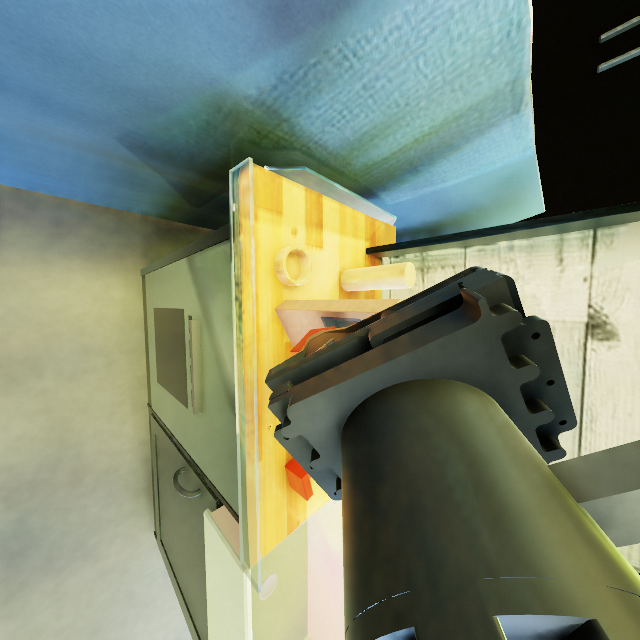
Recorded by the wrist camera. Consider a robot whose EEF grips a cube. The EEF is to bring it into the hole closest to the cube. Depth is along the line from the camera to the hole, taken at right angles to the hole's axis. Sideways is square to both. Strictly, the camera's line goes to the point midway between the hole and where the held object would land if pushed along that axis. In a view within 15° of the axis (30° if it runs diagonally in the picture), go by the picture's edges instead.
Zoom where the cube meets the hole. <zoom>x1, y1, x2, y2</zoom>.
<zoom>270, 270, 380, 380</zoom>
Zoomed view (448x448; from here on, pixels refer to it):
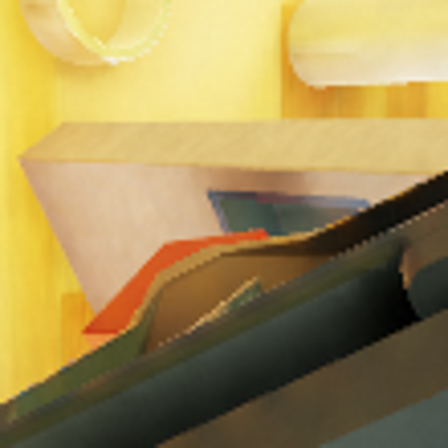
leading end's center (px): x=250, y=290
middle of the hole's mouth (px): x=310, y=271
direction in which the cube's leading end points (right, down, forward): [0.58, -0.61, 0.54]
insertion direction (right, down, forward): [0.60, -0.55, 0.58]
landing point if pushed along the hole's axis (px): x=282, y=257
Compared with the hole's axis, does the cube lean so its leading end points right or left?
left
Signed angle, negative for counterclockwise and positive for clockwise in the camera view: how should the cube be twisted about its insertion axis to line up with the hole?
11.7°
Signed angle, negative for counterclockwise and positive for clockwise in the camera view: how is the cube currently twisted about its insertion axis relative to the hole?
-11.7°
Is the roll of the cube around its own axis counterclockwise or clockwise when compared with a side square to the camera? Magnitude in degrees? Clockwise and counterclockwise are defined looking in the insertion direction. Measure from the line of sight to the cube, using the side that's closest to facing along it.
28.4° clockwise
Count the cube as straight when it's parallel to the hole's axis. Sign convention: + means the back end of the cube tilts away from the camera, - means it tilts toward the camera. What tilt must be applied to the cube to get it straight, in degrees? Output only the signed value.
-3.2
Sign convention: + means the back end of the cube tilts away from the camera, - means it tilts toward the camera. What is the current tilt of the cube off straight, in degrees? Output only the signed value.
+3.2
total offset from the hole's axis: 6.8 mm
